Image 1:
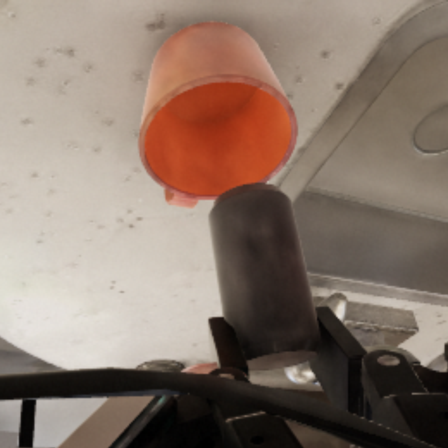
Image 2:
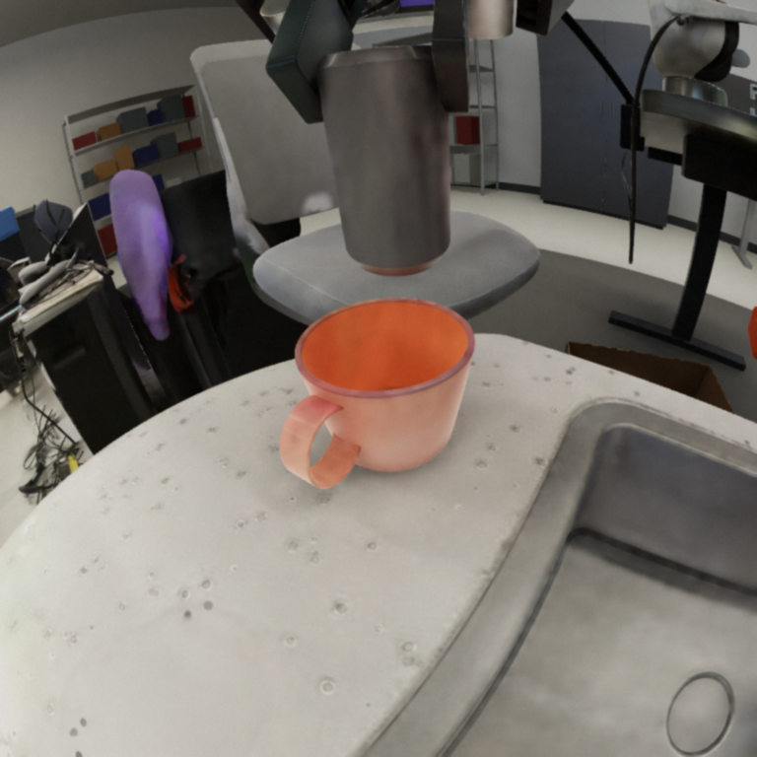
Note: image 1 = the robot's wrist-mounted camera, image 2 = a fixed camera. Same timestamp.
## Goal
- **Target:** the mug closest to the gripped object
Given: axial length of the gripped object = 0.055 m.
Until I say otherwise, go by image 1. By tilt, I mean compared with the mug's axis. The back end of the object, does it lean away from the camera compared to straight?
Yes
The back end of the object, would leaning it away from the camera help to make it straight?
No
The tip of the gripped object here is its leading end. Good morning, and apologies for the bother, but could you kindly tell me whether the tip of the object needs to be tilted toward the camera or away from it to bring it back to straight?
Away
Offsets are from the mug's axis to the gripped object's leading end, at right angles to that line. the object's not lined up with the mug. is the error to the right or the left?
to the right
